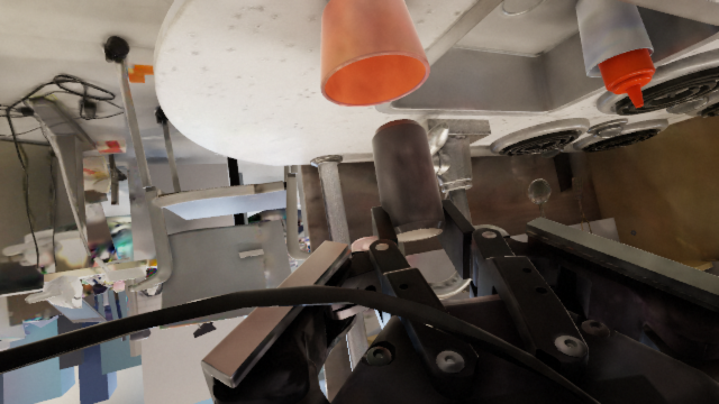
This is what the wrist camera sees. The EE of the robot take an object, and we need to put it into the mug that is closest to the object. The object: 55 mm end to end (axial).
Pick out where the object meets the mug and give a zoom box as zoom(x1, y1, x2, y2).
zoom(260, 30, 540, 310)
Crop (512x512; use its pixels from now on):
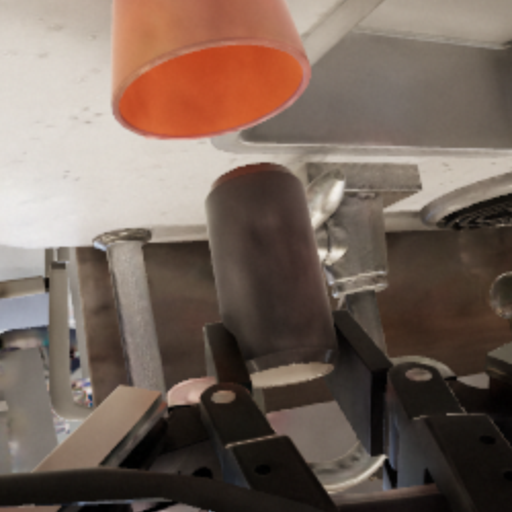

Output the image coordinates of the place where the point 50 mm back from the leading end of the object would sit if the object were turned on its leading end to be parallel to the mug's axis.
[283, 363]

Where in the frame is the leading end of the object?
[251, 185]

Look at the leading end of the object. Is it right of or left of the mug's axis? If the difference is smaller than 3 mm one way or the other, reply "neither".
Right

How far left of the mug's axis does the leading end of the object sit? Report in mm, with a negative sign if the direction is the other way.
-6.8

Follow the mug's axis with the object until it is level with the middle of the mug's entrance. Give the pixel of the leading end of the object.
[234, 94]

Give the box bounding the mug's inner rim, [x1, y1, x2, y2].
[119, 46, 303, 138]

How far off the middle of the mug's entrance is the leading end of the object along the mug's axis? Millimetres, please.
27.3 mm

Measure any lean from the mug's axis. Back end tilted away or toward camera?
toward

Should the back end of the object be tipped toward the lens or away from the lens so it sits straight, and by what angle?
Away from the lens, 11°

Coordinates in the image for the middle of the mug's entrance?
[211, 98]

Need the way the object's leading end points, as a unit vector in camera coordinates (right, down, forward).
[-0.13, -0.94, 0.32]
